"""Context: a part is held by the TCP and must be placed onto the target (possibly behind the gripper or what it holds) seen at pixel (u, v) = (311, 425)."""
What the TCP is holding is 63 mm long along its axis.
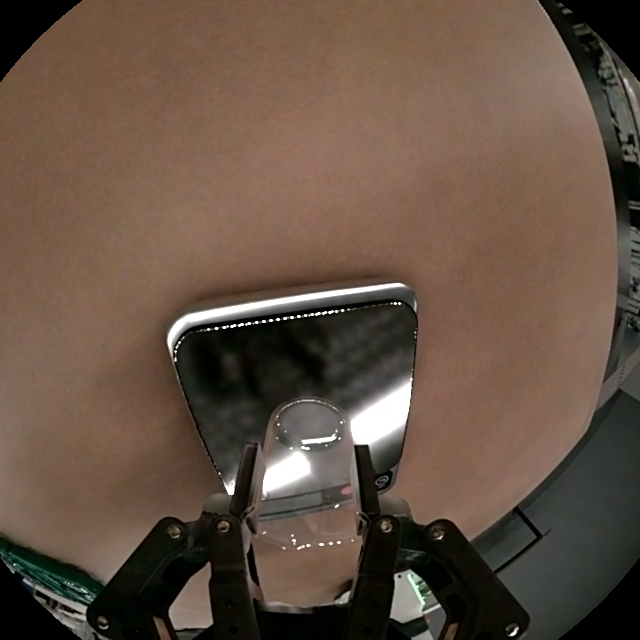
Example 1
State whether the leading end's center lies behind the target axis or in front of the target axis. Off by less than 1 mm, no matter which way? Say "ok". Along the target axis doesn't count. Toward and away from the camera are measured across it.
in front
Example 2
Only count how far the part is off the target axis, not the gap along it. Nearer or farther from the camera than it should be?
nearer
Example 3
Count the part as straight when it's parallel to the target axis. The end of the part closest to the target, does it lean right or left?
It leans right.
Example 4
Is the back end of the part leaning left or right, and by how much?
Left, 14°
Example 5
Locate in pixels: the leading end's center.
(310, 423)
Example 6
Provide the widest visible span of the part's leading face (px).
76 px
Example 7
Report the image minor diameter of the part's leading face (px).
52 px
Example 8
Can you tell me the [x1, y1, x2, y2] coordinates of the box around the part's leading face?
[272, 395, 347, 447]
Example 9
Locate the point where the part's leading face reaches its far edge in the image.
(318, 447)
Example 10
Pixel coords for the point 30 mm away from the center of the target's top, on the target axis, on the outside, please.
(322, 460)
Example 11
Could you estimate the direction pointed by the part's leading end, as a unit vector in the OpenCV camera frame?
[0.01, -0.40, 0.92]
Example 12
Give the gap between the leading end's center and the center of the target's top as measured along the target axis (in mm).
15.8 mm
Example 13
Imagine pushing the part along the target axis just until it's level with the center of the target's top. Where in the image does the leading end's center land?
(304, 406)
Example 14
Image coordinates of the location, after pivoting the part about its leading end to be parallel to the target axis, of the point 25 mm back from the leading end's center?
(320, 456)
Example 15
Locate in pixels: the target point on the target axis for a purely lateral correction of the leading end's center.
(316, 442)
